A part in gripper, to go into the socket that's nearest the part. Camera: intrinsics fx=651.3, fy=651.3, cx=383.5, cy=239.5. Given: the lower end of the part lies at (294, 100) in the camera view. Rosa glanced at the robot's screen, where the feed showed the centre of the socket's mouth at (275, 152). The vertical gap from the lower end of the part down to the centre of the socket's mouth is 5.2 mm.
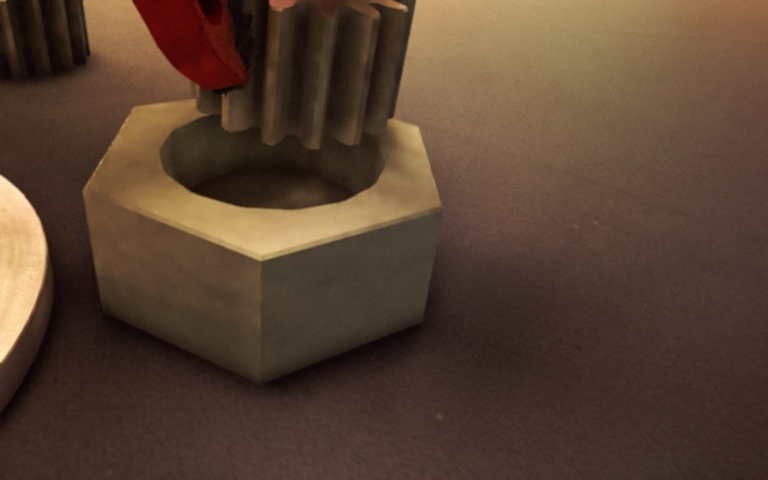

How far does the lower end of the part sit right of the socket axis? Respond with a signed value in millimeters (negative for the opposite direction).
+3.7

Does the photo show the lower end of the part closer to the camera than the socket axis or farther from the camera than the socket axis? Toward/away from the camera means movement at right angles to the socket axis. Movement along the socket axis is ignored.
farther

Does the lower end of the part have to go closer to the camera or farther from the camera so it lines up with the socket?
closer

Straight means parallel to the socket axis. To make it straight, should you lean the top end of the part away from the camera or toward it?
away

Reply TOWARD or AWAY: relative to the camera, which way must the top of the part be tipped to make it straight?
AWAY

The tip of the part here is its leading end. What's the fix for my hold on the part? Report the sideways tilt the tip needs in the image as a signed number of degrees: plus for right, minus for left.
3°
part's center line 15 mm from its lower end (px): (301, 30)
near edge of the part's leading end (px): (294, 149)
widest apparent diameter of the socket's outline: 226 px
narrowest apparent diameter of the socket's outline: 100 px
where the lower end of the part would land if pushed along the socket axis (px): (294, 122)
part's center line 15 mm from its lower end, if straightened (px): (297, 29)
